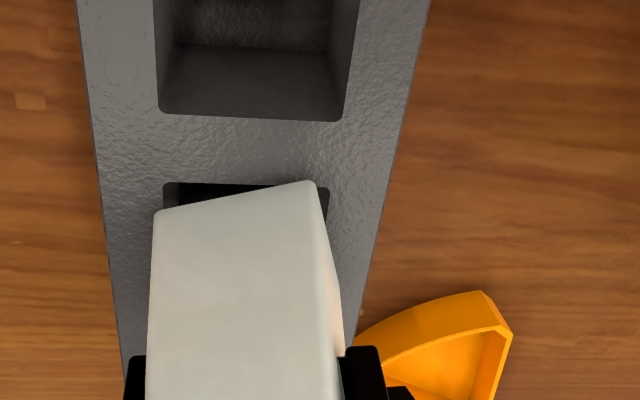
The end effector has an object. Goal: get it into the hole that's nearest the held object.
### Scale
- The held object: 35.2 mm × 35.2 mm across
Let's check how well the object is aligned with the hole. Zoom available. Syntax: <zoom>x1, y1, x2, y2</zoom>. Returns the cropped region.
<zoom>100, 40, 460, 400</zoom>
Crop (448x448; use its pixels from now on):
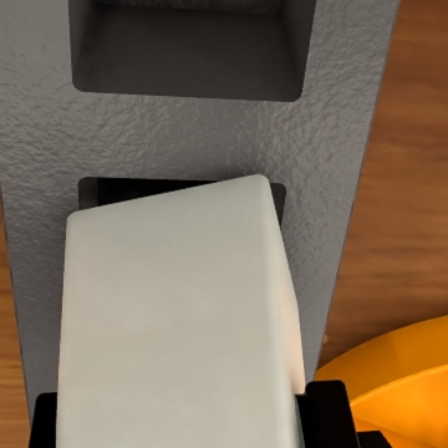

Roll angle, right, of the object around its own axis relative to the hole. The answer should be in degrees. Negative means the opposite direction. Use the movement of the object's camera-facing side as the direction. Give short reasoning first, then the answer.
Across its leading end, its midline runs from [97, 281] to [283, 243]
Matched to the hole, that would run from [92, 261] to [284, 263]
So it's rolled about 17° left
Answer: -17

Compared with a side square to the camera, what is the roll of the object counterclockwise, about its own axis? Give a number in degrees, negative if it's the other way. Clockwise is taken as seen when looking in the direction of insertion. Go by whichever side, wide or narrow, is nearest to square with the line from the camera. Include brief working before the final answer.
Across its leading end, its midline runs from [97, 281] to [283, 243]
Square to the camera, that would run from [93, 265] to [284, 258]
So it's rolled about 13° counterclockwise
Answer: 13

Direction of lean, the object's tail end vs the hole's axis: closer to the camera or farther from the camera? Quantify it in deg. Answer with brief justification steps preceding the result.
If it were straight, the object would be seen about 43° from end-on
It's seen about 44° from end-on
Its tail end leans 44 - 43 = 1° farther from the camera, so its leading end points closer to the camera
Answer: 1° farther

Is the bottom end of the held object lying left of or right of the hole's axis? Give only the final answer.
Right

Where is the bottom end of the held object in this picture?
[190, 262]

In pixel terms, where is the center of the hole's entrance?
[180, 257]

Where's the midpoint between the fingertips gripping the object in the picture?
[194, 432]

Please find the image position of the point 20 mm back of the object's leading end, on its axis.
[192, 346]

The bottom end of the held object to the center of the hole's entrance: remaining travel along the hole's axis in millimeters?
1.4 mm

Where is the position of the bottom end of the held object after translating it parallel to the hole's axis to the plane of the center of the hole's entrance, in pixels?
[190, 256]
